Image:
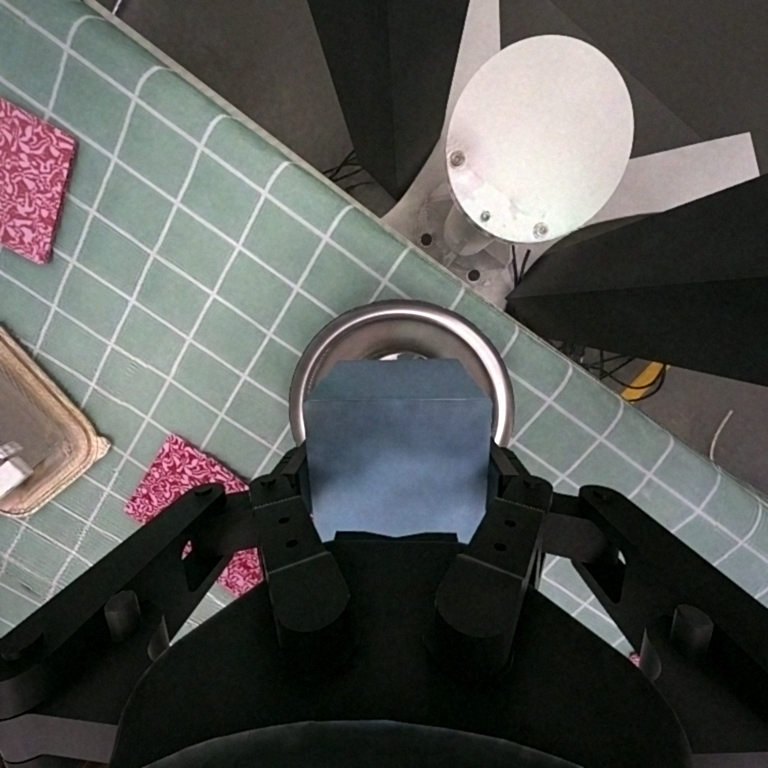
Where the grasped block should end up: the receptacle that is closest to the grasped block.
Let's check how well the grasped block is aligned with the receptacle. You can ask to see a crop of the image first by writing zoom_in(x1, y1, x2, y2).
zoom_in(170, 260, 550, 640)
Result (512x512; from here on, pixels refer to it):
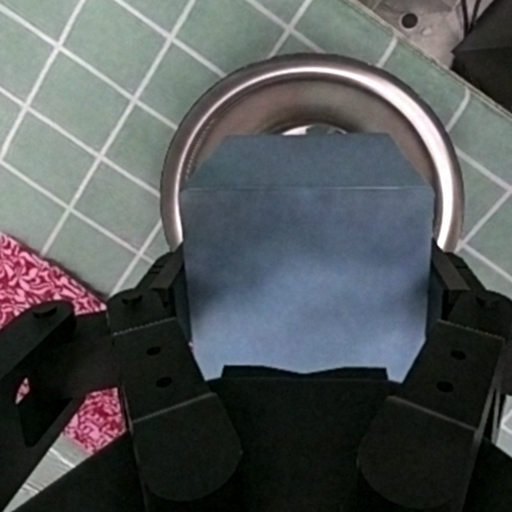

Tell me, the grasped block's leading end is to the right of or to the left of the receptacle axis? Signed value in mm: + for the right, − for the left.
-0.6

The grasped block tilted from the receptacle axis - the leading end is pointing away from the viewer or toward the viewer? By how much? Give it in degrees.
toward, 3.4 deg

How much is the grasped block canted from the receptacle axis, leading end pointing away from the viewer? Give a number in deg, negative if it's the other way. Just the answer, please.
-3.4

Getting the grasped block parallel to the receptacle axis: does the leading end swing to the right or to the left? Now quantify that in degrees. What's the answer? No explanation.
right, 0.9 deg

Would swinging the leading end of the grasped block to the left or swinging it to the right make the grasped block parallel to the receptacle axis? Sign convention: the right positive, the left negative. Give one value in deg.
0.9

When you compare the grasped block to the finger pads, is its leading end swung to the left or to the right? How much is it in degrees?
left, 0.4 deg

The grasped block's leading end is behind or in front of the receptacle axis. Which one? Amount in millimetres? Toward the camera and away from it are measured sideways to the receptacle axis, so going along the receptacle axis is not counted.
in front, 0.1 mm

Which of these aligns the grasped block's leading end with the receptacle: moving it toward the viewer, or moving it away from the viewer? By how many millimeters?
away, 0.1 mm
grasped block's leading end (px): (307, 214)
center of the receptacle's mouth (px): (309, 209)
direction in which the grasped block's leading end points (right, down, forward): [0.04, -0.28, 0.96]
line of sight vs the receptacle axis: 18.6 deg
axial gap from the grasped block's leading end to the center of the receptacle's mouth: 5.9 mm
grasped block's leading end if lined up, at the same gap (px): (309, 214)
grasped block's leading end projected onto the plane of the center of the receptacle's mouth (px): (308, 209)
